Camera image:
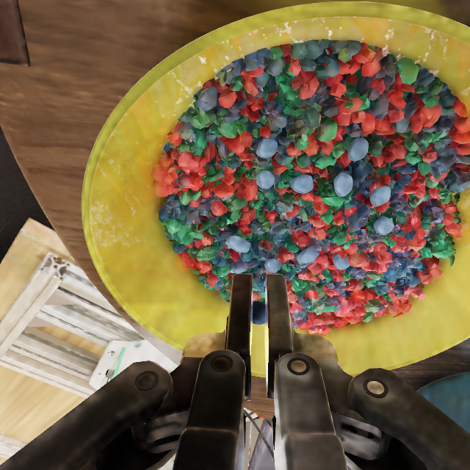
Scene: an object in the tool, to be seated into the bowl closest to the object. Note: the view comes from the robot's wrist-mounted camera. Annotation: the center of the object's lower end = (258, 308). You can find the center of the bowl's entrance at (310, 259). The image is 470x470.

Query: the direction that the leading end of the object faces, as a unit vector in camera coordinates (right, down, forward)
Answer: [0.06, -0.47, 0.88]
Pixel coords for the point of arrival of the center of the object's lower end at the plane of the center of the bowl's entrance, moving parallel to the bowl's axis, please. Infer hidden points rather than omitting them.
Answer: (259, 274)
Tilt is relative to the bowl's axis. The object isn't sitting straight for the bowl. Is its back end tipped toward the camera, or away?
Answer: Toward
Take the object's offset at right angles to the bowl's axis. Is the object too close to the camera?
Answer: No.
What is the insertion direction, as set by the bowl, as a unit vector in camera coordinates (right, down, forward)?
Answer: [0.07, -0.65, 0.76]
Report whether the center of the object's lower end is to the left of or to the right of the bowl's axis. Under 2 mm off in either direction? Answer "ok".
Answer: left
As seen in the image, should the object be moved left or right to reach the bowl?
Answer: Right
